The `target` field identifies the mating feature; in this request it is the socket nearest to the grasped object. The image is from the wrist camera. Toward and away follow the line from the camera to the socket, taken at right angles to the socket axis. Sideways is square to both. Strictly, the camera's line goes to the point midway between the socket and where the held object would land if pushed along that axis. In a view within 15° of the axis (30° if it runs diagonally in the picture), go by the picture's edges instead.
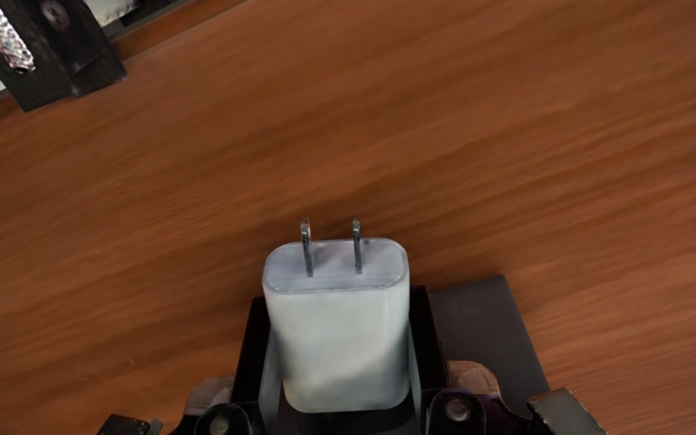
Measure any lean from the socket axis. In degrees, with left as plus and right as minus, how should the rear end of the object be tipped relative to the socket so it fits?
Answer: +14°

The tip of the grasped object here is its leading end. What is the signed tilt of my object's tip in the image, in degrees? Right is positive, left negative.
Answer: -14°

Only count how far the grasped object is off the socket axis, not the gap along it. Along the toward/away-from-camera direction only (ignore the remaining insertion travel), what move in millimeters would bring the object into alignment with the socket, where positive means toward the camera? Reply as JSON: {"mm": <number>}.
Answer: {"mm": 2.7}

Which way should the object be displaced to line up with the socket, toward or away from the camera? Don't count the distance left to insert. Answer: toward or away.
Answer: toward

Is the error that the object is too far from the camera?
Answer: Yes
